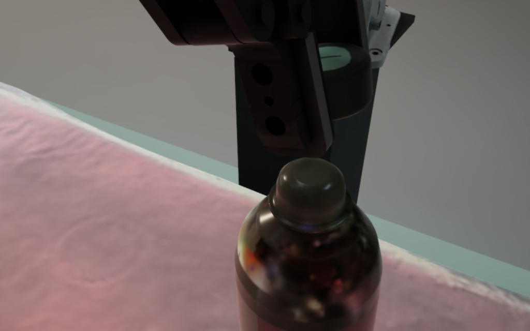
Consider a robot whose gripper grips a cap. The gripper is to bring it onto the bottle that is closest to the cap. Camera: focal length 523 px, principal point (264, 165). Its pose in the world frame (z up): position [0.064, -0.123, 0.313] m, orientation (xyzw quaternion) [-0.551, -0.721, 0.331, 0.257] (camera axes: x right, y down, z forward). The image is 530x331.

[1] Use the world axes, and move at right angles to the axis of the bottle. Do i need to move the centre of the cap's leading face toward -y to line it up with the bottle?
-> yes
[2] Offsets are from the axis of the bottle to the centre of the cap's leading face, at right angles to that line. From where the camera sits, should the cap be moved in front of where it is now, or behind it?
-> behind
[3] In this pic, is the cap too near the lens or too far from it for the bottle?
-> Too near
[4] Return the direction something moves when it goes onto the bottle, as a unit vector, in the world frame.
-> [0.00, 0.00, -1.00]
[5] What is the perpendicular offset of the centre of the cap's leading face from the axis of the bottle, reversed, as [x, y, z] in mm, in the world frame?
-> [-1.8, -3.1, 0.0]
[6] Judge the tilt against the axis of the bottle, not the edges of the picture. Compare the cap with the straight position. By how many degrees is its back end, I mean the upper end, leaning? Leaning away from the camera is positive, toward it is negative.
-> +5°
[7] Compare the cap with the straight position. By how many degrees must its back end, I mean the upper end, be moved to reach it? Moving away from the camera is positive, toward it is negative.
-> -5°
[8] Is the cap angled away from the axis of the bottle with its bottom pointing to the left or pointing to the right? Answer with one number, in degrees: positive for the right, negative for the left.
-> 8
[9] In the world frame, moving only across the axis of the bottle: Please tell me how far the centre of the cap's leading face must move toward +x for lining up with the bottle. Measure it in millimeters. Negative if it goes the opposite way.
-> -2
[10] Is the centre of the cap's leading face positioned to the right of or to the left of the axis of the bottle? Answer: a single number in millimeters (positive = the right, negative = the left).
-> 3
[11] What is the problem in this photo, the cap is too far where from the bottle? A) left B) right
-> B
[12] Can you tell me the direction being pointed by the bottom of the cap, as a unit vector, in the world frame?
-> [0.07, 0.16, -0.99]
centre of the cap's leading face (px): (326, 101)
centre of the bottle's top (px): (311, 172)
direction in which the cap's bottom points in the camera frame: [0.13, 0.82, 0.56]
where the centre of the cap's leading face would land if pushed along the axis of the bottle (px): (319, 177)
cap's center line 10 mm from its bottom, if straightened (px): (329, 75)
